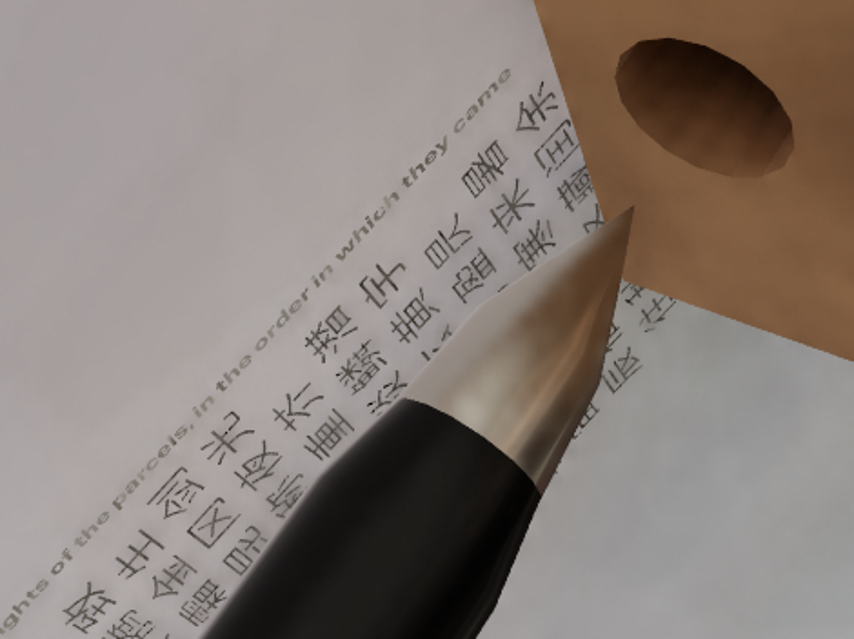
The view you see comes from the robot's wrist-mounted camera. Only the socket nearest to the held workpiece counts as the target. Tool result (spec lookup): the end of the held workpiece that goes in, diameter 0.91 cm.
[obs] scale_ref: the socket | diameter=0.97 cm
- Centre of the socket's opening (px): (701, 110)
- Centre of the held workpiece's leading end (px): (634, 205)
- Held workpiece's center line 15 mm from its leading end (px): (466, 452)
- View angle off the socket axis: 56°
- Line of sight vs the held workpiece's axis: 63°
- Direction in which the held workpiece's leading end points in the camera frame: [0.57, -0.77, 0.30]

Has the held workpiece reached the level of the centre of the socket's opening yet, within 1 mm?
No
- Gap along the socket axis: 0.0063 m
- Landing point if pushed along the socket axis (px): (696, 112)
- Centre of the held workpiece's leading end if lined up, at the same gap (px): (640, 203)
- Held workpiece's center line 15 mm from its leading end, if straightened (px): (470, 452)

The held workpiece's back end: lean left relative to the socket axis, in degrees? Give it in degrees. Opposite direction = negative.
1

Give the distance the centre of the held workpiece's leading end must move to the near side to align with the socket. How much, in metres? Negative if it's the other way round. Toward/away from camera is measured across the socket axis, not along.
0.0004

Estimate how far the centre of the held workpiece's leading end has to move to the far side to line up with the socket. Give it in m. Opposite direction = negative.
-0.0004

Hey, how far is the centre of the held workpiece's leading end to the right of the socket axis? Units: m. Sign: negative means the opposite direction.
-0.0002

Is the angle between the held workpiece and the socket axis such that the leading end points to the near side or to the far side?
Near side

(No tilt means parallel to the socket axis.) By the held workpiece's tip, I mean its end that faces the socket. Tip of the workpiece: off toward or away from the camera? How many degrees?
Toward, 2°
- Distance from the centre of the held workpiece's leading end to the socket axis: 0.0004 m
